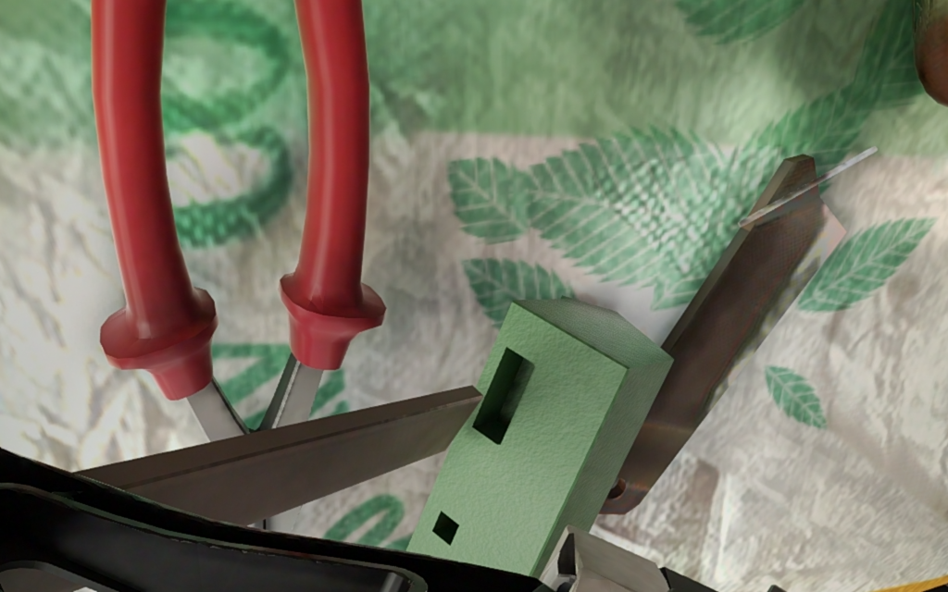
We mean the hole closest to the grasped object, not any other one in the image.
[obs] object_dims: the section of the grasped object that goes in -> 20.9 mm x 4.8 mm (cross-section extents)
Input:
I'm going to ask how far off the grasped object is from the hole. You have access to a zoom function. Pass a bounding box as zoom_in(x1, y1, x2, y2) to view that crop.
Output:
zoom_in(200, 232, 560, 592)
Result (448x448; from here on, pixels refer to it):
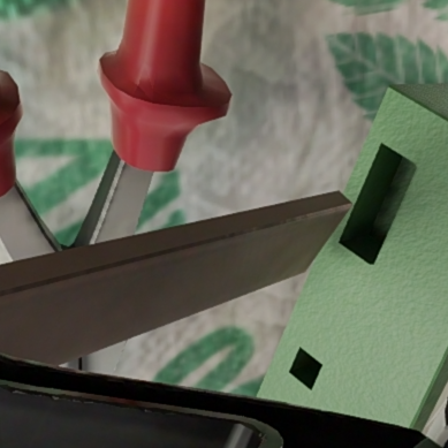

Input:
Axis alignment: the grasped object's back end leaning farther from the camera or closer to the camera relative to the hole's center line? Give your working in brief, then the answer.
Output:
Leading end at (322, 232)
50 mm back along its center line: (191, 272)
If it were straight, that would be at (167, 268)
The difference has a component of 21.8 px closer to the camera
At about 4.05 px/mm, that's 21.8 / 4.05 = 5.4 mm
Its back end leans asin(5.4 / 50) = 6° that way, so its leading end points farther from the camera
Answer: Closer

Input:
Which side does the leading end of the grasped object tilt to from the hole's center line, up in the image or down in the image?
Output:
Up

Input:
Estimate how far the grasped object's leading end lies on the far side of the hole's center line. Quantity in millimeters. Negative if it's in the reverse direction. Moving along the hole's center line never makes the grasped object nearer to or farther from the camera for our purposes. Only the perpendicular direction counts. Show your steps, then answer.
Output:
Leading end at (322, 232), hole at (377, 204)
Gap along the axis ≈ 11.7 mm
Pushed straight in, it lands at (350, 225)
Its miss has a component of 30.0 px farther from the camera
Scale that way ≈ 3.61 px/mm
Offset = 30.0 / 3.61 = 8.3 mm
Answer: +8.3

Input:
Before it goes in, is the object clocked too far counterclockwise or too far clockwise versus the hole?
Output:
clockwise

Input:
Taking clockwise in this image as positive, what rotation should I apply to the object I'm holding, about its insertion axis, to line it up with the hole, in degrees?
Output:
-11°

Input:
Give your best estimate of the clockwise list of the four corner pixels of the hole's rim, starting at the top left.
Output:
(381, 142), (418, 165), (373, 267), (338, 242)

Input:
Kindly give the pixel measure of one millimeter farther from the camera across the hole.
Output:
3.7
